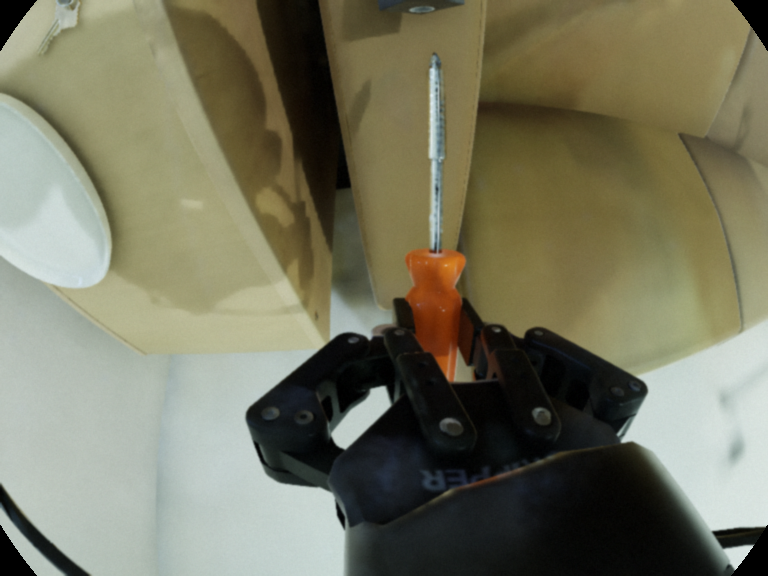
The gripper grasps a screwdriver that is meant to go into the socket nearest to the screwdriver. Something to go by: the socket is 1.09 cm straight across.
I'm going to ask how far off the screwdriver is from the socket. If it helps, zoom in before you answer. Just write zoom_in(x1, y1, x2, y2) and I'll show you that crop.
zoom_in(360, 0, 500, 140)
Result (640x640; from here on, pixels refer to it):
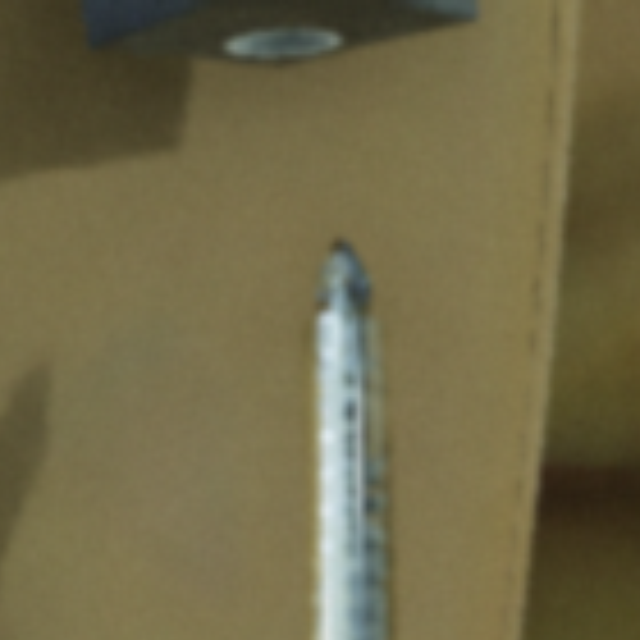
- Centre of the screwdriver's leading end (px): [340, 240]
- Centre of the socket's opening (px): [283, 43]
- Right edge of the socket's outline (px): [331, 40]
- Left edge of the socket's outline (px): [235, 47]
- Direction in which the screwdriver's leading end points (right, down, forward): [-0.01, -0.96, -0.29]
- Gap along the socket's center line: 26 mm
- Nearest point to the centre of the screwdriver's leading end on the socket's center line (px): [307, 248]
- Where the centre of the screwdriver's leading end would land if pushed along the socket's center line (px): [316, 25]
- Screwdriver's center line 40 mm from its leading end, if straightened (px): [367, 575]

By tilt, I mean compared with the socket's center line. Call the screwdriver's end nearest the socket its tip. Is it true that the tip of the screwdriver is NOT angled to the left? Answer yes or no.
yes

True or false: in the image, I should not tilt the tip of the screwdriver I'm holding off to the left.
False

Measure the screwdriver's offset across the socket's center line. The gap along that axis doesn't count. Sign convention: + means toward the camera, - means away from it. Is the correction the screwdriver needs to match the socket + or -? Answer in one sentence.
The correction is -.

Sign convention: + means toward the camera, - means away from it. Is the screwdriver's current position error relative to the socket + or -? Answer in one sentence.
The error is +.

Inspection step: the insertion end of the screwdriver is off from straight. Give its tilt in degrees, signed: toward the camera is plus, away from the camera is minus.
-20.4°

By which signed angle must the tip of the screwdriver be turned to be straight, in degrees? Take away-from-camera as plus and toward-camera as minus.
-20.4°
